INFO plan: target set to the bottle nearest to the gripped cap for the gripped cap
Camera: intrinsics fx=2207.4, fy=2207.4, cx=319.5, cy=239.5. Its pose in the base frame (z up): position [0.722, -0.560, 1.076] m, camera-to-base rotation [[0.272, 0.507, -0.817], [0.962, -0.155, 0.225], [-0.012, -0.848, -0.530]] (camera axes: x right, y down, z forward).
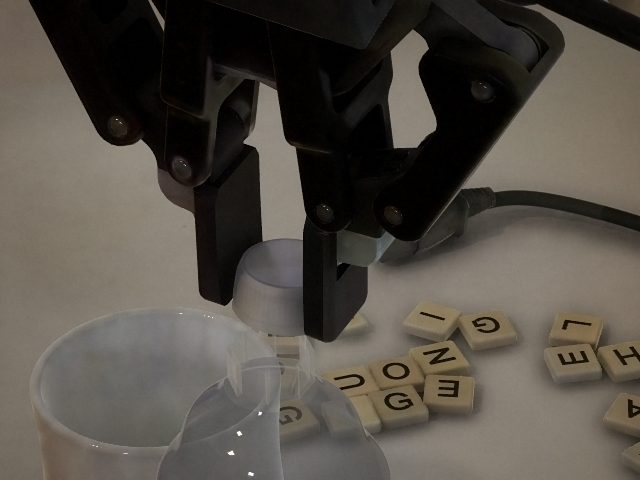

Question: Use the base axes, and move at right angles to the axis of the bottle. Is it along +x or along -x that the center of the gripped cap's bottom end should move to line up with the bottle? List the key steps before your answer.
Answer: Move right ≈ -4.6 mm, along [0.24, 0.97, 0.00]
Move farther from the camera ≈ -5.9 mm, along [-0.97, 0.24, 0.00]
x: -4.6 × 0.24 + -5.9 × -0.97 = 4.6 mm
=> +x

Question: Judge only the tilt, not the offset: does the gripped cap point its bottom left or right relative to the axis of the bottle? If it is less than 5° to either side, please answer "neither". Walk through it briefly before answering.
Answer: Bottom at x=286, y=305
10 mm back along its center line: x=288, y=273
If it were straight, that would be at x=286, y=273
The difference has a component of 2.5 px right
At about 3.91 px/mm, that's 2.5 / 3.91 = 0.6 mm
Its rear end leans asin(0.6 / 10) = 3° that way, so its bottom points left
=> neither

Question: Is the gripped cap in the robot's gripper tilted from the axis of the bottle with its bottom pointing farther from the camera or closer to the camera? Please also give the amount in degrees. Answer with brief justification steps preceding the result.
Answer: If it were straight, the gripped cap would be seen about 56° from end-on
It's seen about 57° from end-on
Its rear end leans 57 - 56 = 1° farther from the camera, so its bottom points closer to the camera
=> closer, 1°

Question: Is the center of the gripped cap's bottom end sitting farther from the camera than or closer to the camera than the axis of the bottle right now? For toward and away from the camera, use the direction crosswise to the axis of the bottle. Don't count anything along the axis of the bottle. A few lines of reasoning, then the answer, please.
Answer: Bottom at x=286, y=305, bottle at x=270, y=349
Gap along the axis ≈ 9.3 mm
Pushed straight on, it lands at x=287, y=335
Its miss has a component of 13.1 px farther from the camera
Scale that way ≈ 2.2 px/mm
Offset = 13.1 / 2.2 = 6.0 mm
=> farther

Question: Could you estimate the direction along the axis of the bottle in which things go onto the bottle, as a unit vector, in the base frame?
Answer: [0.00, 0.00, -1.00]

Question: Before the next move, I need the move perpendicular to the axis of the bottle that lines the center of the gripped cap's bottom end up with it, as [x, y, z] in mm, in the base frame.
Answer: [4.6, -5.9, 0.0]

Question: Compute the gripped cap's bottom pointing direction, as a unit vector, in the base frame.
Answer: [-0.01, -0.06, -1.00]

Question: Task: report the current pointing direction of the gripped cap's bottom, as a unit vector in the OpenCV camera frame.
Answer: [-0.05, 0.85, 0.52]
